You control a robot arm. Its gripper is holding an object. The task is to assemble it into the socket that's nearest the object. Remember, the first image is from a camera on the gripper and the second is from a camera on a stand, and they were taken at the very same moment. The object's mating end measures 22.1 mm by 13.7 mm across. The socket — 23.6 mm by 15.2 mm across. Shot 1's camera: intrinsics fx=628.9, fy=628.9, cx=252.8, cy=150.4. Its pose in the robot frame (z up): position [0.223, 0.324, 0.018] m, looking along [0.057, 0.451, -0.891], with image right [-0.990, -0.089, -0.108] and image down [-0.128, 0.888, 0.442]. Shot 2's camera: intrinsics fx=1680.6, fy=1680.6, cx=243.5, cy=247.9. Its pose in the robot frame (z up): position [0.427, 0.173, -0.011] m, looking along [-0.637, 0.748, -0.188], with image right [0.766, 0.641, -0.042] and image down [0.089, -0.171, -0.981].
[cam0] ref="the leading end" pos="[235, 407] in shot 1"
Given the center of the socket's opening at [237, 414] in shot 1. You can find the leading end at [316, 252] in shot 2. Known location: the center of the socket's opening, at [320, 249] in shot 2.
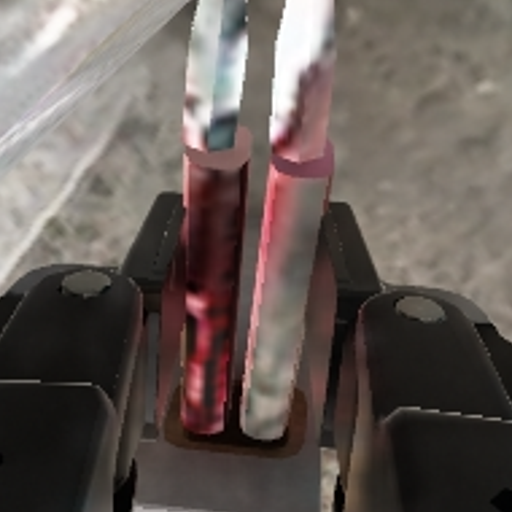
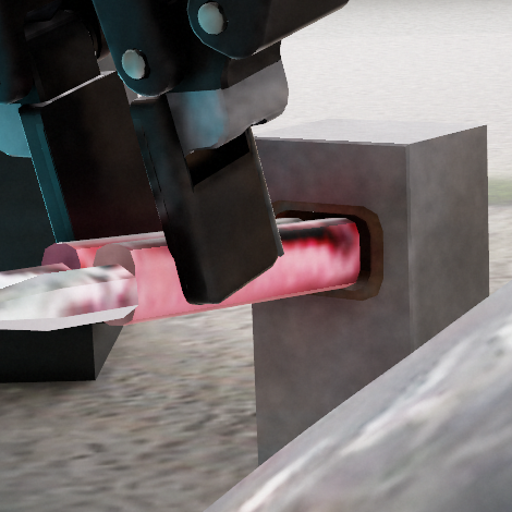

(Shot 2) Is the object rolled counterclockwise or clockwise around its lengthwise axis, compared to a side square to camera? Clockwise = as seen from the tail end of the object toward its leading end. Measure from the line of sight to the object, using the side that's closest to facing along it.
clockwise

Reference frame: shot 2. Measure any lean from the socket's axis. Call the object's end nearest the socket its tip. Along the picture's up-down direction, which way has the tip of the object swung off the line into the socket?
Downward

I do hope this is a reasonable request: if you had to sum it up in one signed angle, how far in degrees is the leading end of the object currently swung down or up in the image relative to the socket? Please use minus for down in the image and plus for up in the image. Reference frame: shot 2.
-5.9°

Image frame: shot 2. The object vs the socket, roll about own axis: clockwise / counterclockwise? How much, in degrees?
counterclockwise, 4.4 degrees

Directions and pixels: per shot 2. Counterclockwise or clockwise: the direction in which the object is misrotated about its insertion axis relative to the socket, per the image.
counterclockwise

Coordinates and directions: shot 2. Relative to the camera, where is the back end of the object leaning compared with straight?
Away from the camera

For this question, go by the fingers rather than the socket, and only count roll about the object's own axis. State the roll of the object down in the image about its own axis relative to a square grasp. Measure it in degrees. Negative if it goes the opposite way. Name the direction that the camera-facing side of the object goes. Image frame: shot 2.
-0.3
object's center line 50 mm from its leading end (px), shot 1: [255, 217]
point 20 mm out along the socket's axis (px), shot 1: [237, 341]
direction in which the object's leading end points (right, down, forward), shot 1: [-0.08, 0.85, 0.53]
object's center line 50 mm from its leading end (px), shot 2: [142, 277]
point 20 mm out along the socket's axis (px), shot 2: [262, 268]
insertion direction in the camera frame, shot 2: [0.59, -0.18, 0.79]
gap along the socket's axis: 1.9 mm
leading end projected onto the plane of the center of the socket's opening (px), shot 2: [321, 250]
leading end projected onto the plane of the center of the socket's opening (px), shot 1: [235, 414]
